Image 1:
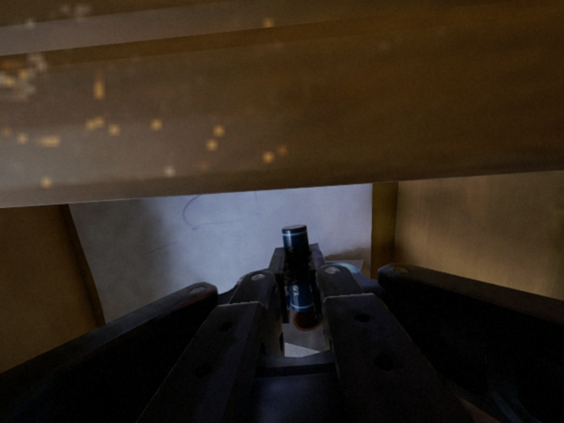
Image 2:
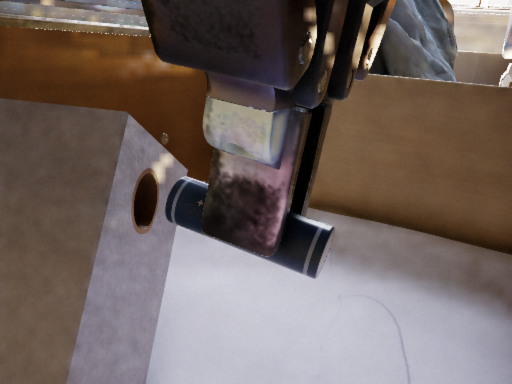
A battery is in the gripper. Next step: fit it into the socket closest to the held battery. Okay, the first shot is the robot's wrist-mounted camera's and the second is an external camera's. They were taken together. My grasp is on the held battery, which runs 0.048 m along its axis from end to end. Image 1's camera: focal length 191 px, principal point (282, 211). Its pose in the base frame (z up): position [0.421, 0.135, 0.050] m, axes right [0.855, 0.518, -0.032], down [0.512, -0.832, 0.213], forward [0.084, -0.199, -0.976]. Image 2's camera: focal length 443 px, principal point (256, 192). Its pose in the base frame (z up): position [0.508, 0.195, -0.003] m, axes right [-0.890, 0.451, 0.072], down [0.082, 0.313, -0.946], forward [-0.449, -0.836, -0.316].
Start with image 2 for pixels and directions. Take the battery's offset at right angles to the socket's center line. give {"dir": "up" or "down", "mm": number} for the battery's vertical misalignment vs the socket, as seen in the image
{"dir": "up", "mm": 2.3}

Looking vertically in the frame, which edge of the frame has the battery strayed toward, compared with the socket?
The top edge

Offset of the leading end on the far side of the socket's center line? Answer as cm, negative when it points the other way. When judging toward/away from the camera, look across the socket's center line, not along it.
-0.05

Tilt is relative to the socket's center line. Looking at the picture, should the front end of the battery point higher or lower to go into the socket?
lower

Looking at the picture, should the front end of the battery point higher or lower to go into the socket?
lower

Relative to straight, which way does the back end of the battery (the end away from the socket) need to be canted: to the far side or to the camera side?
Far side

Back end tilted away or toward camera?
toward

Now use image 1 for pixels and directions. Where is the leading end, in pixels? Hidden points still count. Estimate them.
(303, 306)

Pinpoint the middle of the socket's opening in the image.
(308, 316)

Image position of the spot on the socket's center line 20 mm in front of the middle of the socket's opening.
(297, 288)

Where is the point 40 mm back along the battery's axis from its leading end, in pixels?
(294, 240)

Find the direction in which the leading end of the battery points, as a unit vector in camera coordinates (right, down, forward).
[0.13, 0.99, 0.08]

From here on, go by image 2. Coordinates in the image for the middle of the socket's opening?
(146, 201)

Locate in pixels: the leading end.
(175, 198)

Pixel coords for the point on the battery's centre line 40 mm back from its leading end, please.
(298, 244)

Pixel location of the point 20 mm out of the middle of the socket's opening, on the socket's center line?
(209, 210)

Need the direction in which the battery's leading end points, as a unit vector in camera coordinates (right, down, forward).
[-0.90, -0.31, 0.32]

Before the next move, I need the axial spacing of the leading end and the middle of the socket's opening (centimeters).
0.92 cm

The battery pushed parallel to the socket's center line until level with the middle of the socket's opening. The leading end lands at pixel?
(146, 194)

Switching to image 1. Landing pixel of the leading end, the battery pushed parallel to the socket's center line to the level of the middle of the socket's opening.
(308, 319)

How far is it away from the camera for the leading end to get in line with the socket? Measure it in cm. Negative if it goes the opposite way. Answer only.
+0.22

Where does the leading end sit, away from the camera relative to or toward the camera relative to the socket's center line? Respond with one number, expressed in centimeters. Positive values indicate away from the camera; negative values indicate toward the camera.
-0.22

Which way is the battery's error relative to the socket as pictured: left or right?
Left

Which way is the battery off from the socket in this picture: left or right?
left
